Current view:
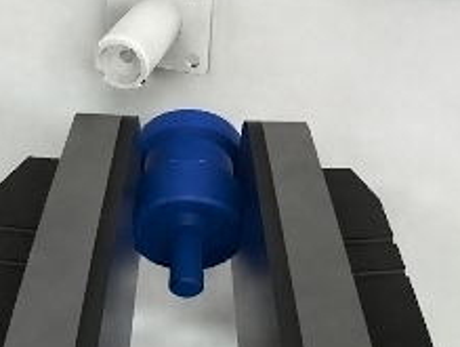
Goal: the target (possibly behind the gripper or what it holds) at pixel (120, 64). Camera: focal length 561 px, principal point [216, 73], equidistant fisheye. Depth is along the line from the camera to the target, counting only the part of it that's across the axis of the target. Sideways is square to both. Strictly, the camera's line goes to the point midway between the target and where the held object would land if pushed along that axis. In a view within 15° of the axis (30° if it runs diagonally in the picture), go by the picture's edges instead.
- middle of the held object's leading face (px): [189, 150]
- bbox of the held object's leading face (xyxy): [134, 106, 243, 188]
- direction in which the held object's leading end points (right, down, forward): [-0.02, -0.56, 0.83]
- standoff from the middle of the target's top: 6 mm
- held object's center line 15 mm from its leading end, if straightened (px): [150, 231]
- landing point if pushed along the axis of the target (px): [201, 124]
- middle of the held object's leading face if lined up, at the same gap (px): [101, 86]
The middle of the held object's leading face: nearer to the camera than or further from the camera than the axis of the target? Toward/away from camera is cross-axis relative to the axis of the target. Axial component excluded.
further
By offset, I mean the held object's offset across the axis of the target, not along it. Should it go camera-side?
Yes.
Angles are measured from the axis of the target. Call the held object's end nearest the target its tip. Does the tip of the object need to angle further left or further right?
Further right
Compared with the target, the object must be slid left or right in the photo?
Left
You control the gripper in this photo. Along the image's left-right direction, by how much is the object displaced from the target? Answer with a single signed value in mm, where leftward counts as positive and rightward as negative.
-14 mm
